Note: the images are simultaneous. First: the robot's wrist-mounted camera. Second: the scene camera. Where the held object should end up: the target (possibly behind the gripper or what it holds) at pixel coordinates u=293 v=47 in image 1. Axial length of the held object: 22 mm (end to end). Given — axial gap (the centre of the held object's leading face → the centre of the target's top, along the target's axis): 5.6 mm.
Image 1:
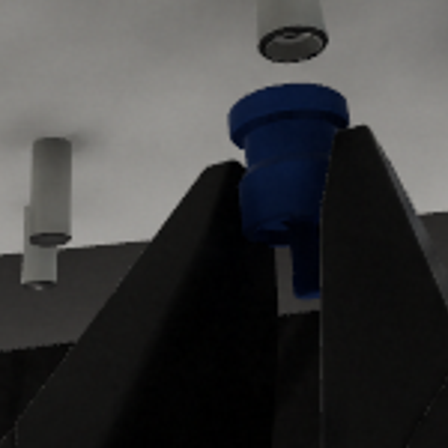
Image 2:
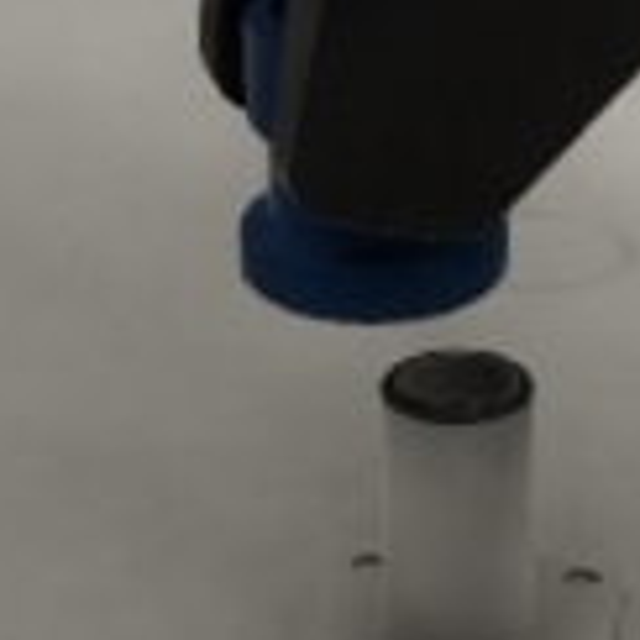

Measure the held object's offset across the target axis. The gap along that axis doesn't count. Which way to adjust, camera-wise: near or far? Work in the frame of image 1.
Near.
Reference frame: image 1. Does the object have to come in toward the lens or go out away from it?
in
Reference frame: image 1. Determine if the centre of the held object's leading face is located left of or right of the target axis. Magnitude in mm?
left, 1.7 mm
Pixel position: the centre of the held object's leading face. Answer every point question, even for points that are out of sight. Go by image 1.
(287, 107)
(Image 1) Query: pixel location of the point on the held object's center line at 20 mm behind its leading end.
(307, 275)
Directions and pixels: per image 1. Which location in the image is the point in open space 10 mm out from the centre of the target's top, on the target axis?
(304, 125)
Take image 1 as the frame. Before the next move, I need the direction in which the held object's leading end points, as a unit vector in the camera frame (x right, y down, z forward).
[-0.10, -0.88, 0.46]
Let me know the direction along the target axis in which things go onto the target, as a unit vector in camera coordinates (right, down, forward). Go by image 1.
[-0.11, -0.88, 0.46]
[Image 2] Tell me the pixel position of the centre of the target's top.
(456, 380)
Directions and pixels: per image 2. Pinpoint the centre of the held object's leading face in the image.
(374, 271)
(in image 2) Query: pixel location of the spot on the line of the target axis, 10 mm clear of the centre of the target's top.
(455, 210)
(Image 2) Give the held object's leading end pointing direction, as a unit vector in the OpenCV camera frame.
[-0.01, 0.93, 0.37]
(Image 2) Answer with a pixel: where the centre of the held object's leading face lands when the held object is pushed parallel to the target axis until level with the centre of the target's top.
(376, 365)
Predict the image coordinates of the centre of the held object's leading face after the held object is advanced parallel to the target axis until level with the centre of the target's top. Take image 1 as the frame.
(281, 66)
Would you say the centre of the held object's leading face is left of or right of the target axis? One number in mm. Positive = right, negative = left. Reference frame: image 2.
-4.4
